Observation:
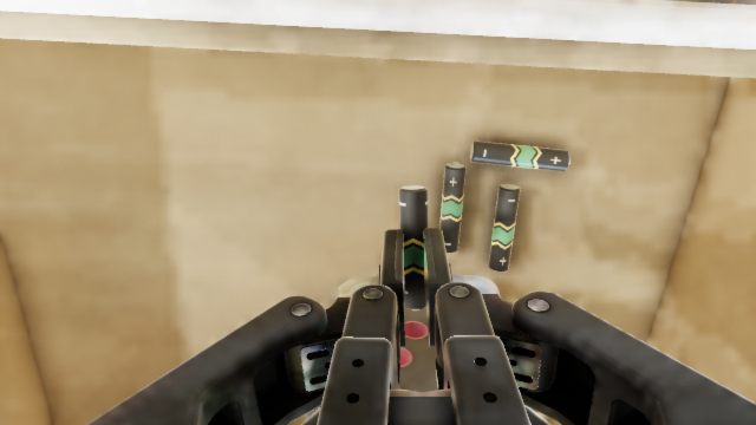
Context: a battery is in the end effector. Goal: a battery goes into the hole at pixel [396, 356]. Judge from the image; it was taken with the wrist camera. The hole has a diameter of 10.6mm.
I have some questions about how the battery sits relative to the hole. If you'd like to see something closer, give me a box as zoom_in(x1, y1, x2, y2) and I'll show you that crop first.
zoom_in(320, 170, 560, 410)
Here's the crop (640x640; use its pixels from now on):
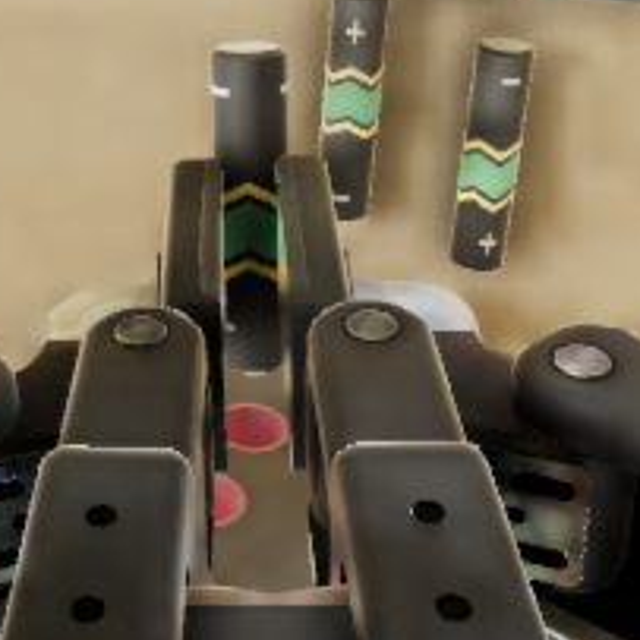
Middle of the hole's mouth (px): (203,498)
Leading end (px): (254,370)
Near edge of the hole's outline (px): (201,522)
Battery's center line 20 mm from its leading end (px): (251,226)
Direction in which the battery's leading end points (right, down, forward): [0.04, 0.98, 0.21]
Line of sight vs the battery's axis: 66°
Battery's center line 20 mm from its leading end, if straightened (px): (266,236)
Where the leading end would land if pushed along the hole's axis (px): (241,527)
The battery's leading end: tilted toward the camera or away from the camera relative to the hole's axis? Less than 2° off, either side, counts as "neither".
Toward
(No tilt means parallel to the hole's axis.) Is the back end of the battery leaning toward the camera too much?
No
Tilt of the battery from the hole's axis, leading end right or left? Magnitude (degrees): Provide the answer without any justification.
5° right
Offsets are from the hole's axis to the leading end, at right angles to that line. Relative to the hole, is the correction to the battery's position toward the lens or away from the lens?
Away from the lens
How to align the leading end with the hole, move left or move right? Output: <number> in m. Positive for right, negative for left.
-0.0057
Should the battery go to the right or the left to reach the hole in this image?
The left
